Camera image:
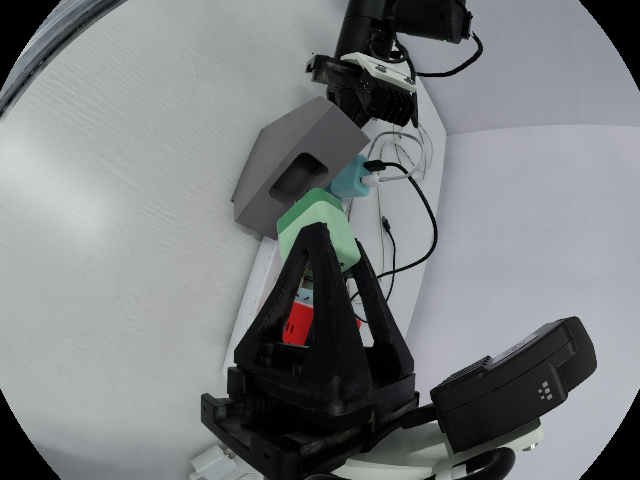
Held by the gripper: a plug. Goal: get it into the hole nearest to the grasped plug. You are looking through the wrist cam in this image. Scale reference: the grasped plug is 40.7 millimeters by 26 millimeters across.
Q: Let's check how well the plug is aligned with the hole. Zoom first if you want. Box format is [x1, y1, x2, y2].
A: [250, 120, 370, 240]
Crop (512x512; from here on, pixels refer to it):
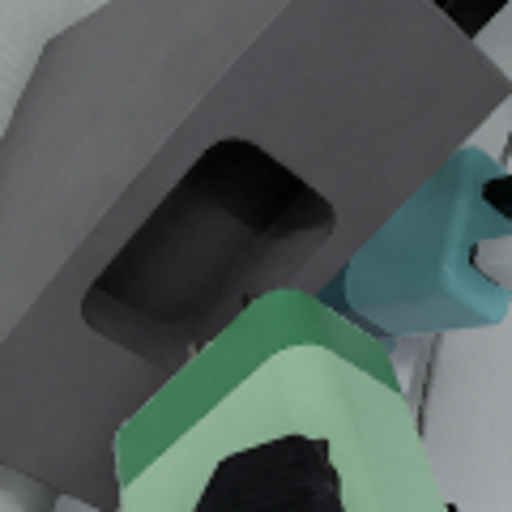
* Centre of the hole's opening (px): x=208, y=264
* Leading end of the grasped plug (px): x=229, y=325
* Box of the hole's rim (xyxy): [66, 124, 349, 387]
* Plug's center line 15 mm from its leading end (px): x=245, y=389
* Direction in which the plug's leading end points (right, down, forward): [-0.21, -0.78, 0.60]
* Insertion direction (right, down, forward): [-0.28, -0.66, 0.70]
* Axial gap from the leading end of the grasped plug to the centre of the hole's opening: 20.7 mm
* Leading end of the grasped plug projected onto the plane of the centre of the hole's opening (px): x=204, y=264
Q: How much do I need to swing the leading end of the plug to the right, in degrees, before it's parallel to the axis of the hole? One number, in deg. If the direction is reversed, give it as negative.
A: -6
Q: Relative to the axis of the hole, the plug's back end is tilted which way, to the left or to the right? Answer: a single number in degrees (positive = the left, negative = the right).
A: 6
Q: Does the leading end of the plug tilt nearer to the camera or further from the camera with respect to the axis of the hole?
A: Nearer
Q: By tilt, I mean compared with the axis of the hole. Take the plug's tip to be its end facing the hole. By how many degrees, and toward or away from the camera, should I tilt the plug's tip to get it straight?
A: 7 degrees, away from the camera.
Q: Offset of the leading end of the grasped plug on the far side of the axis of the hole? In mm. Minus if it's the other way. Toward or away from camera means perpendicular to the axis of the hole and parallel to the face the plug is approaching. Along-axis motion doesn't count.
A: -0.2
